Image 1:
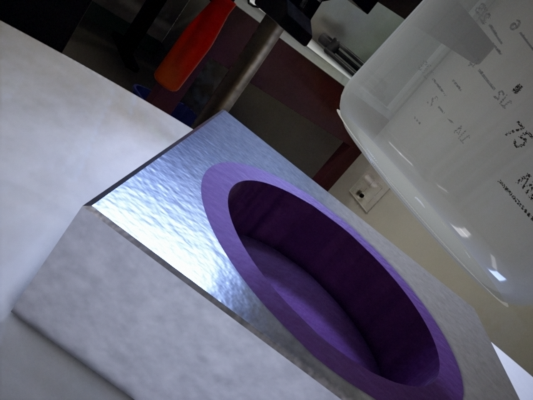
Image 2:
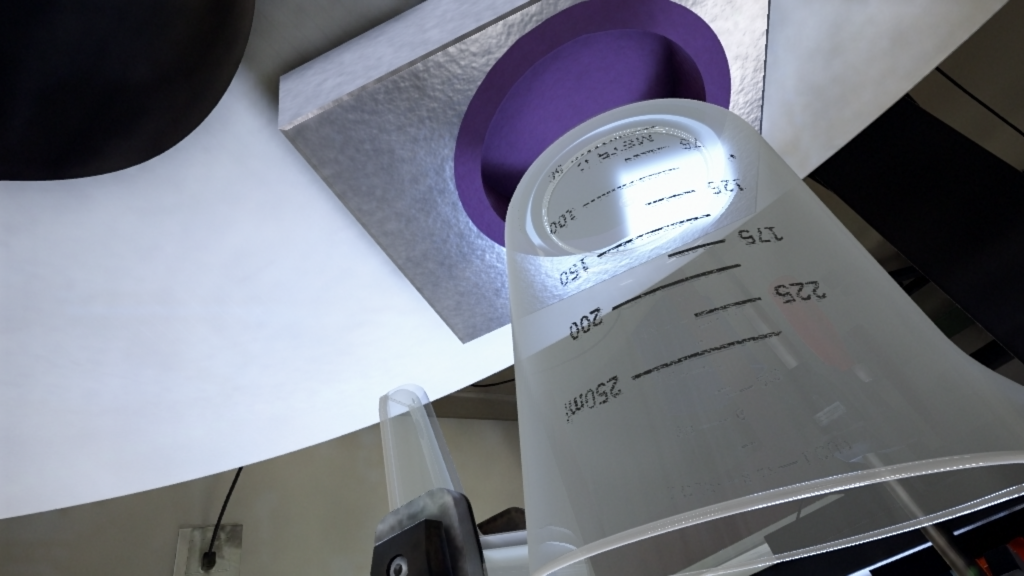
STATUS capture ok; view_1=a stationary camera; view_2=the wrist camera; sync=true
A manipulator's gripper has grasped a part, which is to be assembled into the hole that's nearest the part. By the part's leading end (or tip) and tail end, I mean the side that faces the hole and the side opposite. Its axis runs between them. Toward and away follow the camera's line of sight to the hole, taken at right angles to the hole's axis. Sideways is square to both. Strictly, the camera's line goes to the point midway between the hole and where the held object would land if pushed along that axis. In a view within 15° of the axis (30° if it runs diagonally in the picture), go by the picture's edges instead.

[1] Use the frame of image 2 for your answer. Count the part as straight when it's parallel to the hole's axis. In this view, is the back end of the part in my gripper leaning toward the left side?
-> Yes
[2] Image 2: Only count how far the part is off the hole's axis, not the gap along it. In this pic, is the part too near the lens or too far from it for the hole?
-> Too near
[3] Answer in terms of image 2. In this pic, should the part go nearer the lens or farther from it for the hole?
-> Farther
